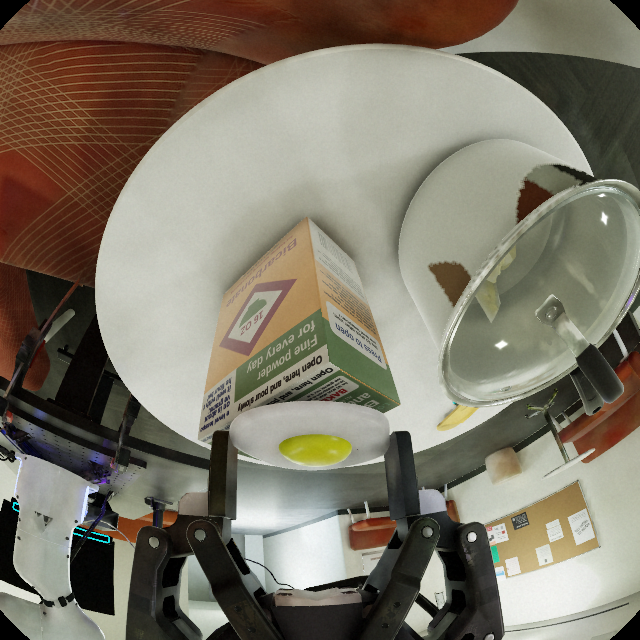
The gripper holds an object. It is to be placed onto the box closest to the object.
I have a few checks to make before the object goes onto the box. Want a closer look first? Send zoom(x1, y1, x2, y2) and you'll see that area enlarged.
zoom(120, 250, 510, 640)
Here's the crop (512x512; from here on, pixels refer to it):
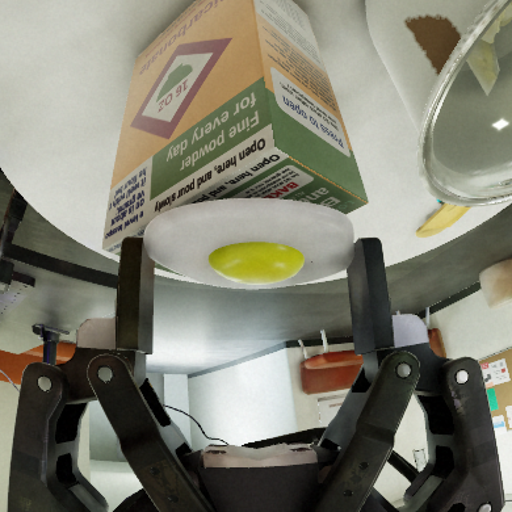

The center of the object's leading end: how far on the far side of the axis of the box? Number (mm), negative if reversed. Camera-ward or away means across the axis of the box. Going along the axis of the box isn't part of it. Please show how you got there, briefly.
Leading end at x=255, y=247, box at x=224, y=235
Gap along the axis ≈ 8.0 mm
Pushed straight on, it lands at x=253, y=226
Its miss has a component of 6.1 px nearer to the camera
Scale that way ≈ 1.25 px/mm
Offset = 6.1 / 1.25 = 4.9 mm
Answer: -4.9

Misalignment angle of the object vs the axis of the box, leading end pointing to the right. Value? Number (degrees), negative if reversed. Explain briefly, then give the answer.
Leading end at x=255, y=247
10 mm back along its center line: x=256, y=275
If it were straight, that would be at x=258, y=275
The difference has a component of 2.3 px to the left
At about 3.13 px/mm, that's 2.3 / 3.13 = 0.7 mm
Its rear end leans asin(0.7 / 10) = 4° that way, so its leading end points to the right
Answer: 4
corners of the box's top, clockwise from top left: x=99, y=251, x=276, y=145, x=370, y=204, x=196, y=281
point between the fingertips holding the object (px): x=251, y=233
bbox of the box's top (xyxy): [99, 145, 370, 281]
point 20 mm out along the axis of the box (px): x=227, y=287
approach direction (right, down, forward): [-0.10, -0.68, 0.72]
